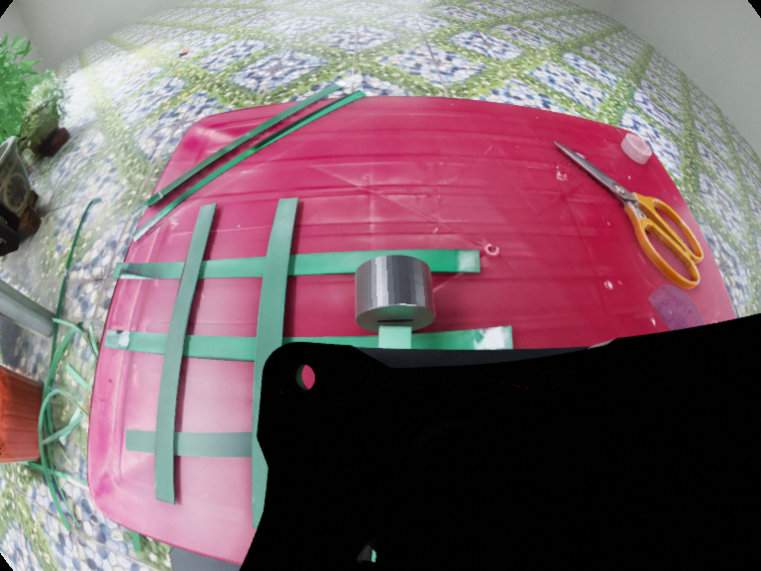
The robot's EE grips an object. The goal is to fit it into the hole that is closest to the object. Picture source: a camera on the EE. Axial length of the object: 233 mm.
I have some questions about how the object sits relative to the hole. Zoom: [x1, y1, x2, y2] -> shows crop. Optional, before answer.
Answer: [340, 270, 440, 370]
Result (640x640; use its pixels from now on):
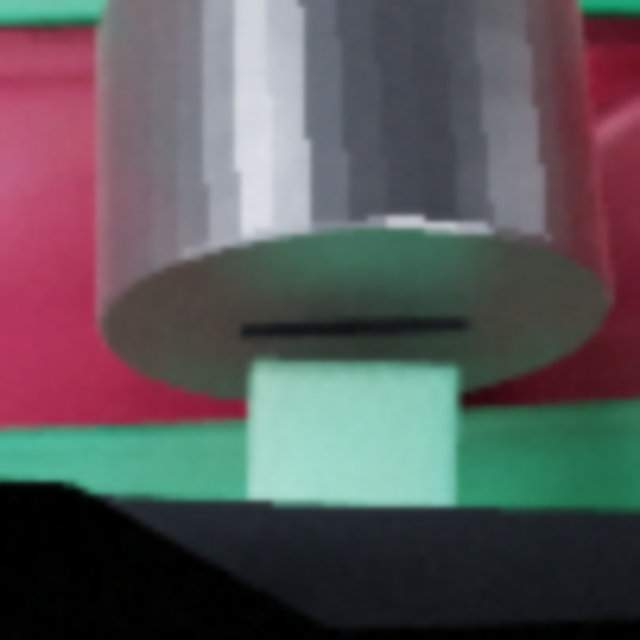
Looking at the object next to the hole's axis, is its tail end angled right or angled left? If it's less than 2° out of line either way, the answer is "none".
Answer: left
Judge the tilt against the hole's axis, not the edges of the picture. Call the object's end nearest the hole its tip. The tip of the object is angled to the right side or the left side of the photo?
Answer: It is angled to the right side.
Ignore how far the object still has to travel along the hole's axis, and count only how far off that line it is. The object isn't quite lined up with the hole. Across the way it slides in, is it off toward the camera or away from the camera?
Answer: toward
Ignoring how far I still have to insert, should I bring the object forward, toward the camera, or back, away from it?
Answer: I should bring it back.
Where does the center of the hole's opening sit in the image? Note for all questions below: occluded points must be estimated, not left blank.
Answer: (355, 327)
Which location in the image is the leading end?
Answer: (354, 364)
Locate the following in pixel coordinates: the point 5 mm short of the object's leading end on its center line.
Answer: (353, 425)
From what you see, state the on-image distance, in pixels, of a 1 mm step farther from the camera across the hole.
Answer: 4.3
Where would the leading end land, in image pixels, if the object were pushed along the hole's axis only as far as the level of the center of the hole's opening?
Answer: (352, 309)
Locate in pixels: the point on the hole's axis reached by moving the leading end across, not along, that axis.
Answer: (358, 380)
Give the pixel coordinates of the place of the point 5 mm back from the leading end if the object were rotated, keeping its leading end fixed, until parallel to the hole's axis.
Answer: (358, 425)
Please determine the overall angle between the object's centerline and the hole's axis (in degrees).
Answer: 4°
